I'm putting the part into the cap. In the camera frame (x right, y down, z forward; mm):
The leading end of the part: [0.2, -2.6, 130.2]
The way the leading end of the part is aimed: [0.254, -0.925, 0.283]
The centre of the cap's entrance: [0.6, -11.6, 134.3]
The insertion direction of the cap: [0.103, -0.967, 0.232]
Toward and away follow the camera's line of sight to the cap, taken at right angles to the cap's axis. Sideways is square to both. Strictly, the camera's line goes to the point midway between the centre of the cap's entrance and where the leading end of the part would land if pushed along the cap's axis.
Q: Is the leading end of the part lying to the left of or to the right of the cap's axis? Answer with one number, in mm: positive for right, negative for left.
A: 0
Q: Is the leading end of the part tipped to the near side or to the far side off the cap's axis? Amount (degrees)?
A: Far side, 3°
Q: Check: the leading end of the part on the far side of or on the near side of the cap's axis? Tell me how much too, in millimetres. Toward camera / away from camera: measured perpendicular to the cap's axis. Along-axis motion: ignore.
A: Near side, 2 mm
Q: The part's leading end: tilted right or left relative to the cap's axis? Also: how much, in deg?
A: Right, 9°
